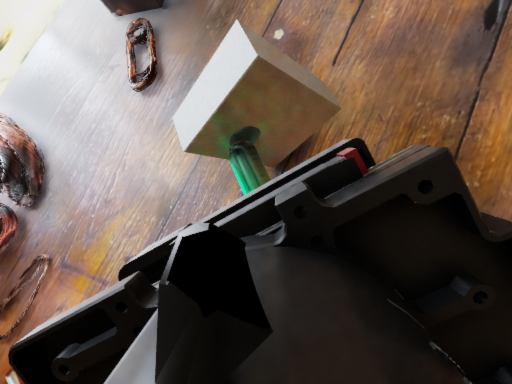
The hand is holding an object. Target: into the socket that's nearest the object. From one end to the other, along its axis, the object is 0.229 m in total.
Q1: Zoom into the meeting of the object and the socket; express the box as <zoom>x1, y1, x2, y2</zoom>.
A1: <zoom>200, 90, 300, 190</zoom>
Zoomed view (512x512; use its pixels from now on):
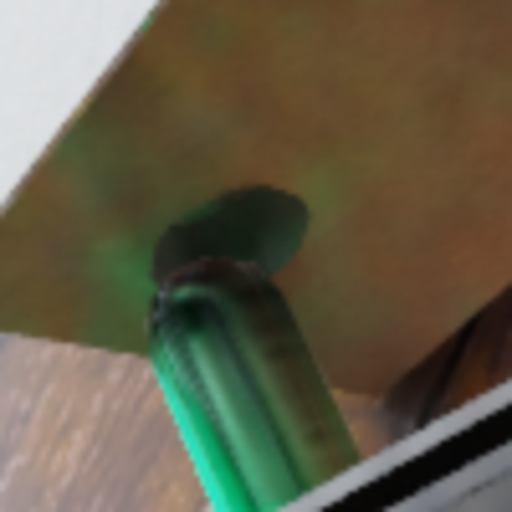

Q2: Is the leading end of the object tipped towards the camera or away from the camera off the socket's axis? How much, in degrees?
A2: 2° towards

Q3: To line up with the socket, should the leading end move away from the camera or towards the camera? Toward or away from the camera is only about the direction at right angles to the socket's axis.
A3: Towards

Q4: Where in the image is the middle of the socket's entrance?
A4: (230, 246)

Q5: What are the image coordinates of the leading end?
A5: (195, 280)

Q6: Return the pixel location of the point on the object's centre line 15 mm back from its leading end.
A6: (240, 377)

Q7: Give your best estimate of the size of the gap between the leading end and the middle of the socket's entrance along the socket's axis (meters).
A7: 0.0012

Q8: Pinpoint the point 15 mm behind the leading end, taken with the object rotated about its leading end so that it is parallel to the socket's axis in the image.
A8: (237, 376)

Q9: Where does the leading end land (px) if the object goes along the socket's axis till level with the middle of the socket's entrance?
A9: (192, 273)
